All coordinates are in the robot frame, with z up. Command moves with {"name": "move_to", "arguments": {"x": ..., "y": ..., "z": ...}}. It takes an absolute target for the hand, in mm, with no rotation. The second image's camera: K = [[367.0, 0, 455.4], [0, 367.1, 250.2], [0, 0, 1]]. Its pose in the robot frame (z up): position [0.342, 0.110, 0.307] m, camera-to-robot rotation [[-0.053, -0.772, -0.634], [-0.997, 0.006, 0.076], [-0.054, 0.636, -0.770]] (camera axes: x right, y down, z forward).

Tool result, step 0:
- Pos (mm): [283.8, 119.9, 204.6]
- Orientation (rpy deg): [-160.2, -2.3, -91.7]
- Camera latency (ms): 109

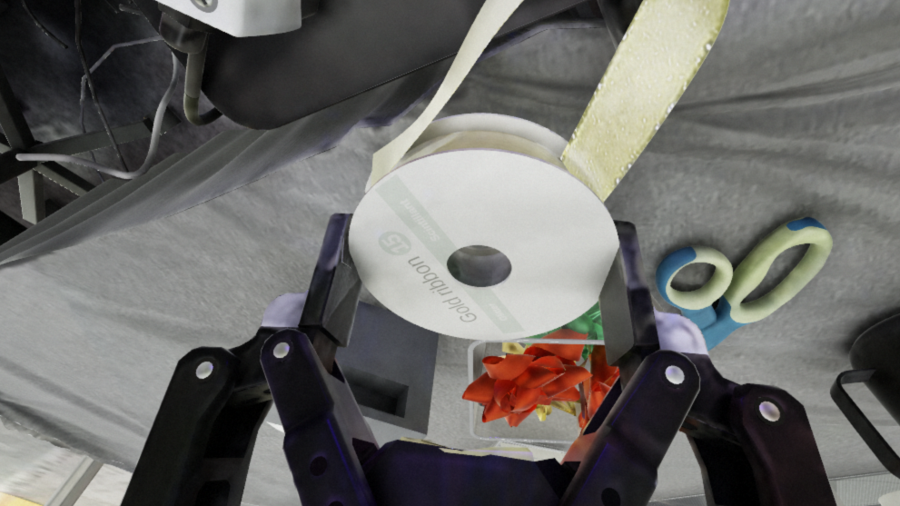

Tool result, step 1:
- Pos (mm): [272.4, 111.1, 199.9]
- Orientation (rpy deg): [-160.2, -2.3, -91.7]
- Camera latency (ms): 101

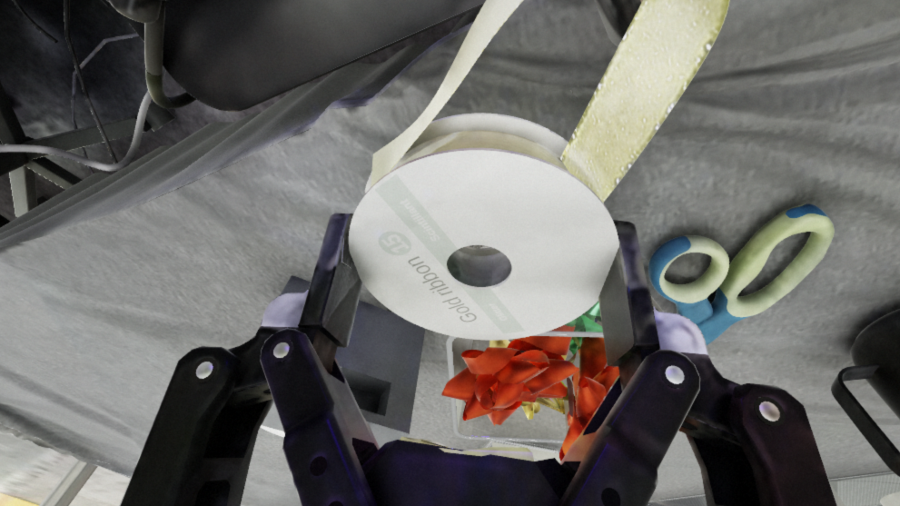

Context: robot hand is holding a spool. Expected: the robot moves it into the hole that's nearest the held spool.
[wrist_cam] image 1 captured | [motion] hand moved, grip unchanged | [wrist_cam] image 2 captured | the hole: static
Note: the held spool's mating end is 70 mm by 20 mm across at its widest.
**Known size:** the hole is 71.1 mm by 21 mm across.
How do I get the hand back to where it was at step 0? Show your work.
Now at [272.4, 111.1, 199.9]
Move by [11.4, 8.8, 4.7]
x: 272.4 + 11.4 = 283.8
y: 111.1 + 8.8 = 119.9
z: 199.9 + 4.7 = 204.6
So: {"name": "move_to", "arguments": {"x": 283.8, "y": 119.9, "z": 204.6}}
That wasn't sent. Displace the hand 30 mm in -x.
{"name": "move_to", "arguments": {"x": 242.4, "y": 111.1, "z": 199.9}}
